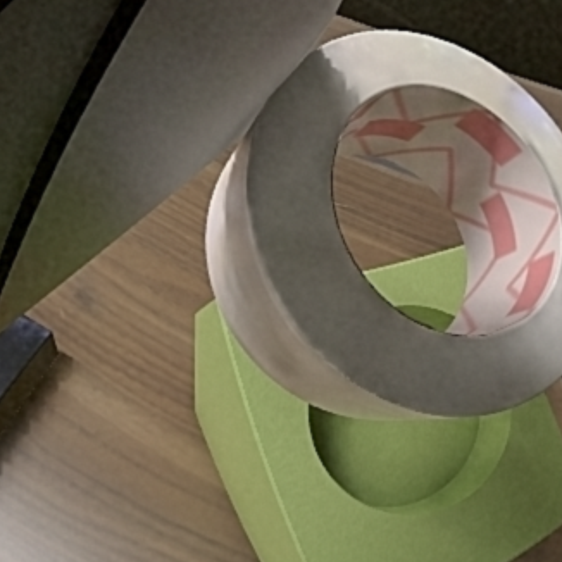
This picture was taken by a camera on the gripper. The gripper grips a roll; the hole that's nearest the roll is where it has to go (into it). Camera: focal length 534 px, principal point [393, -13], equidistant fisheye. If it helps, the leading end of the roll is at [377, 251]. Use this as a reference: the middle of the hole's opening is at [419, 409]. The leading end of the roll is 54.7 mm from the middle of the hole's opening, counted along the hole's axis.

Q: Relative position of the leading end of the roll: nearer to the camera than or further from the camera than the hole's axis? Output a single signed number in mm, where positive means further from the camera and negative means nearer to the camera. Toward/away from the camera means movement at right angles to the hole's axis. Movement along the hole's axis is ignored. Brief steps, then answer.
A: Leading end at [377, 251], hole at [419, 409]
Gap along the axis ≈ 54.7 mm
Pushed straight in, it lands at [289, 299]
Its miss has a component of 102.7 px nearer to the camera
Scale that way ≈ 3.24 px/mm
Offset = 102.7 / 3.24 = 31.7 mm
Answer: -31.7

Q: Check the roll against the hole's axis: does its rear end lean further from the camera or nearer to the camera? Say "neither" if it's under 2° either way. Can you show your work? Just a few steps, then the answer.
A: Leading end at [377, 251]
20 mm back along its center line: [433, 218]
If it were straight, that would be at [431, 218]
The difference has a component of 1.4 px further from the camera
At about 4.97 px/mm, that's 1.4 / 4.97 = 0.3 mm
Its rear end leans asin(0.3 / 20) = 1° that way, so its leading end points nearer to the camera
Answer: neither

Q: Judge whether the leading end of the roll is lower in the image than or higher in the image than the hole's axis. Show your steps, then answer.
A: Leading end at [377, 251], hole at [419, 409]
Gap along the axis ≈ 54.7 mm
Pushed straight in, it lands at [289, 299]
Its miss has a component of 133.5 px toward the top of the picture
Scale that way ≈ 3.34 px/mm
Offset = 133.5 / 3.34 = 40.0 mm
Answer: higher
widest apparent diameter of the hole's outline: 210 px
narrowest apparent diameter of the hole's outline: 202 px
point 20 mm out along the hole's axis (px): [459, 406]
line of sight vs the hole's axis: 30°
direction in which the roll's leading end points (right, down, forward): [-0.48, 0.64, 0.60]
